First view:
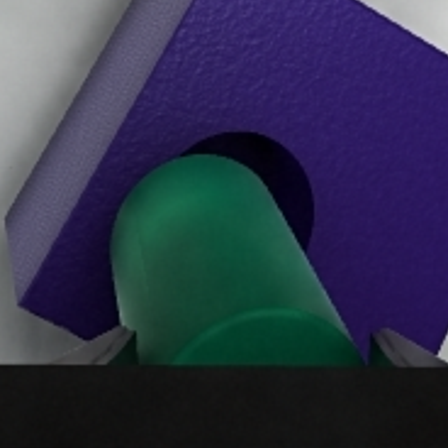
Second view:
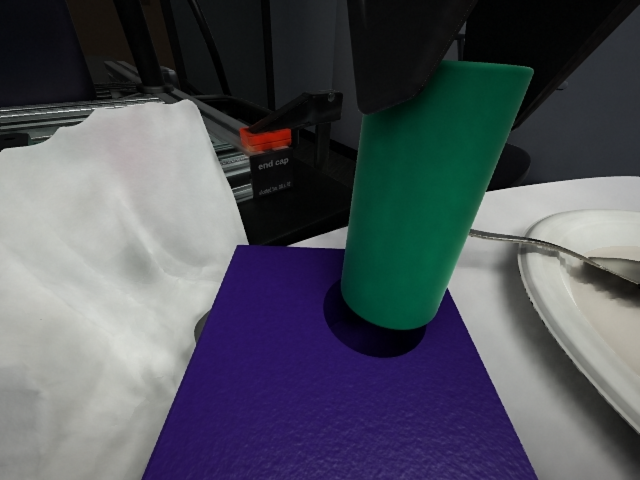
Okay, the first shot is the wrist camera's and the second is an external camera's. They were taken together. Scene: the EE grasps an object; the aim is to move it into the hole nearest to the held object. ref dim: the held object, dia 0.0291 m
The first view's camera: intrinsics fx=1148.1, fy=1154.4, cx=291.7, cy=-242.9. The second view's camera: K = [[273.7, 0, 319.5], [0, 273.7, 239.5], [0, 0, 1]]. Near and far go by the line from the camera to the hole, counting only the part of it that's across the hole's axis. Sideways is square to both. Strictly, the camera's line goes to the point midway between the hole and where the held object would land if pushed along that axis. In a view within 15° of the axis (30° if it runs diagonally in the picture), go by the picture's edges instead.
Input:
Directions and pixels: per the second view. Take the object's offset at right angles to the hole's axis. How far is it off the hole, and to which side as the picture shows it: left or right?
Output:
2.6 mm to the right
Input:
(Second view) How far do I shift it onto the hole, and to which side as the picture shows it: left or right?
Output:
2.6 mm to the left
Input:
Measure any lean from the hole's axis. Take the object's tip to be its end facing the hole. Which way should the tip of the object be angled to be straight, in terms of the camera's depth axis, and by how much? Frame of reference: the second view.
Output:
Away from the camera, 6°
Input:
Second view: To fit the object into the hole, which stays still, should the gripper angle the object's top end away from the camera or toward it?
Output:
Angle the top end 6 degrees toward the camera.
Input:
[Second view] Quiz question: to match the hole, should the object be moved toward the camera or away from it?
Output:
Toward it
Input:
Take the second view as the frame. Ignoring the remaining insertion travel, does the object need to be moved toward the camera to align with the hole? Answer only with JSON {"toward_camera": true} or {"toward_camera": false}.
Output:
{"toward_camera": true}
